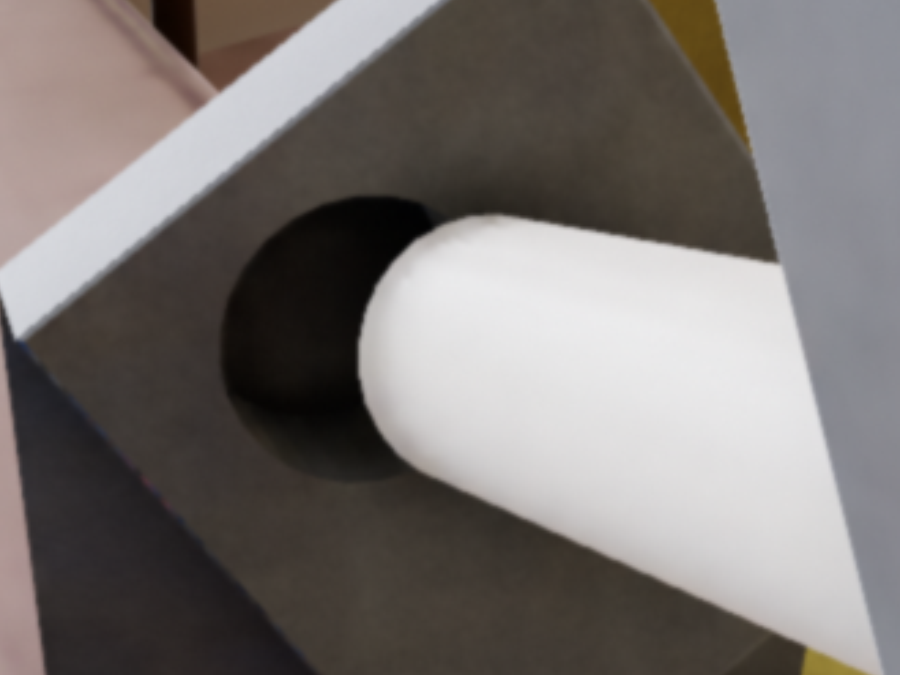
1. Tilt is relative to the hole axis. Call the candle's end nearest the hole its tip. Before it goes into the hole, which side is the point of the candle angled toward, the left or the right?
It's angled toward the left.
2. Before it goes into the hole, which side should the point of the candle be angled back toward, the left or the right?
It should be angled back toward the right.
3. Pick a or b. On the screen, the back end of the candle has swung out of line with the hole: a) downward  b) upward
b
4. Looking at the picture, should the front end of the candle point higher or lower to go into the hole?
higher
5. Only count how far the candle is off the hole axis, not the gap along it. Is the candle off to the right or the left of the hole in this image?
The right
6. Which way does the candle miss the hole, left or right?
right
